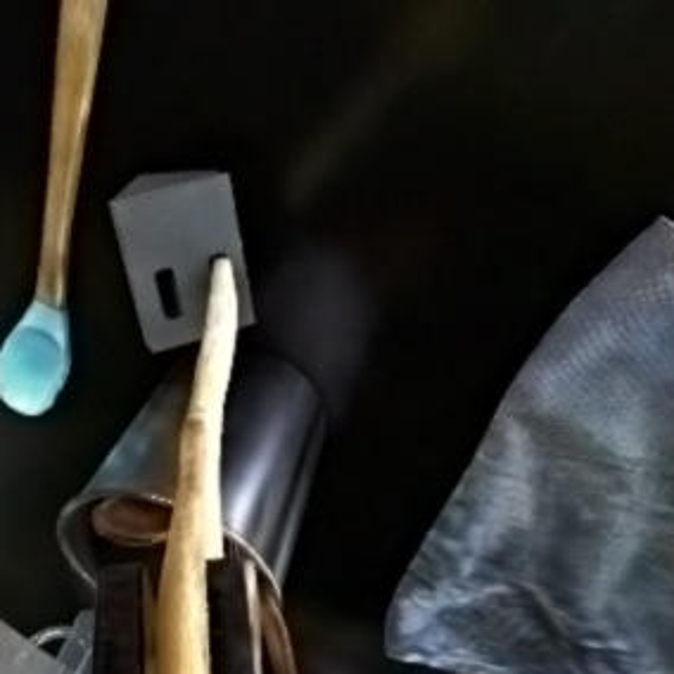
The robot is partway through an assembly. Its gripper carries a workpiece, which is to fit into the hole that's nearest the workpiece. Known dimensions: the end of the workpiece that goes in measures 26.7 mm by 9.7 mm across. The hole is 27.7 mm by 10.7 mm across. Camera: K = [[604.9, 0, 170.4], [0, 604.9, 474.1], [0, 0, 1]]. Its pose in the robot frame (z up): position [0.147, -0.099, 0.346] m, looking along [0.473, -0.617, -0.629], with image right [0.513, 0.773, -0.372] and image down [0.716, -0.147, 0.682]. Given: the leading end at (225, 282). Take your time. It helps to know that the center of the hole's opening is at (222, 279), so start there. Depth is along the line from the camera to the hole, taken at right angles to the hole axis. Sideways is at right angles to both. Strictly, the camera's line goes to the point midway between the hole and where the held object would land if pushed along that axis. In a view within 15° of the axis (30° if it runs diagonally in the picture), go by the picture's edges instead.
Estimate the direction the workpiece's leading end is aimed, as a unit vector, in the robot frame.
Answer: [0.09, -0.37, -0.92]
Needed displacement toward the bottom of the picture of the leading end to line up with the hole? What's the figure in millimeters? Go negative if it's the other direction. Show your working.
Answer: Leading end at (225, 282), hole at (222, 279)
Gap along the axis ≈ 8.5 mm
Pushed straight in, it lands at (221, 280)
Its miss has a component of 0.9 px toward the bottom of the picture
Scale that way ≈ 1.89 px/mm
Offset = 0.9 / 1.89 = 0.5 mm
Final answer: -0.5
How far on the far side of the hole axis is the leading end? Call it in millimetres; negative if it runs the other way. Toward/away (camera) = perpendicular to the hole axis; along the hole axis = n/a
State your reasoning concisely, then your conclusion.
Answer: Leading end at (225, 282), hole at (222, 279)
Gap along the axis ≈ 8.5 mm
Pushed straight in, it lands at (221, 280)
Its miss has a component of 0.4 px to the near side
Scale that way ≈ 1.74 px/mm
Offset = 0.4 / 1.74 = 0.2 mm
Final answer: -0.2
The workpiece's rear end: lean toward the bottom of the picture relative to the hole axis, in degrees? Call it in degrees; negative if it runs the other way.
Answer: 12
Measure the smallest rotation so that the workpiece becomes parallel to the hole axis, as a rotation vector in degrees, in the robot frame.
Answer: [-16, 2, -2]
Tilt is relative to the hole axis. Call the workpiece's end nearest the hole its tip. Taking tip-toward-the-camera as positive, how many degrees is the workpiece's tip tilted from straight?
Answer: -11 degrees
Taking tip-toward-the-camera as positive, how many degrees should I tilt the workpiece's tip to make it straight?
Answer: 11 degrees
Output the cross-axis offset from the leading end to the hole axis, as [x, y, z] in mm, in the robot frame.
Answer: [0.0, 0.4, -0.3]
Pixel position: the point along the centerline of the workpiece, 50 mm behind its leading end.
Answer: (222, 307)
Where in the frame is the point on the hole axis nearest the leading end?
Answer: (226, 281)
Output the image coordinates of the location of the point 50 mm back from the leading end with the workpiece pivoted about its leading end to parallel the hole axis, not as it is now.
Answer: (251, 296)
